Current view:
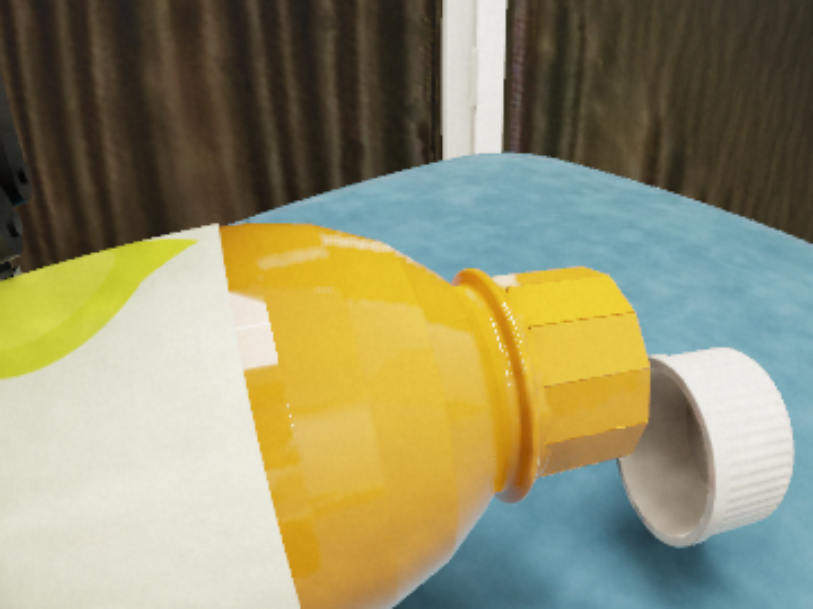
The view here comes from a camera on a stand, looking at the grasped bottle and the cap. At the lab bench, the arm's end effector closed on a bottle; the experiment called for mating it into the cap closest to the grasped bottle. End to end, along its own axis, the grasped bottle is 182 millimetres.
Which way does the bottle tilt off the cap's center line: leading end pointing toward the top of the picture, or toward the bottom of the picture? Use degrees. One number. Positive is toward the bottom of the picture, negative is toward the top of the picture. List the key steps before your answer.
Leading end at (596, 364)
50 mm back along its center line: (317, 421)
If it were straight, that would be at (315, 418)
The difference has a component of 4.0 px toward the bottom of the picture
At about 6.24 px/mm, that's 4.0 / 6.24 = 0.6 mm
Its back end leans asin(0.6 / 50) = 1° that way, so its leading end points toward the top of the picture
Final answer: -1

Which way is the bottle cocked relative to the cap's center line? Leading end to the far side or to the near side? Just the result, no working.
Far side

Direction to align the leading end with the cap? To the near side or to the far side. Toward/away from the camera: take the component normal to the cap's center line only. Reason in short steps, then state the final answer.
Leading end at (596, 364), cap at (657, 453)
Gap along the axis ≈ 17.9 mm
Pushed straight in, it lands at (678, 351)
Its miss has a component of 40.8 px to the near side
Scale that way ≈ 2.59 px/mm
Offset = 40.8 / 2.59 = 15.8 mm
Final answer: Far side
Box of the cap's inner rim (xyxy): [615, 367, 709, 537]
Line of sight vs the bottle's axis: 62°
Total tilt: 2°
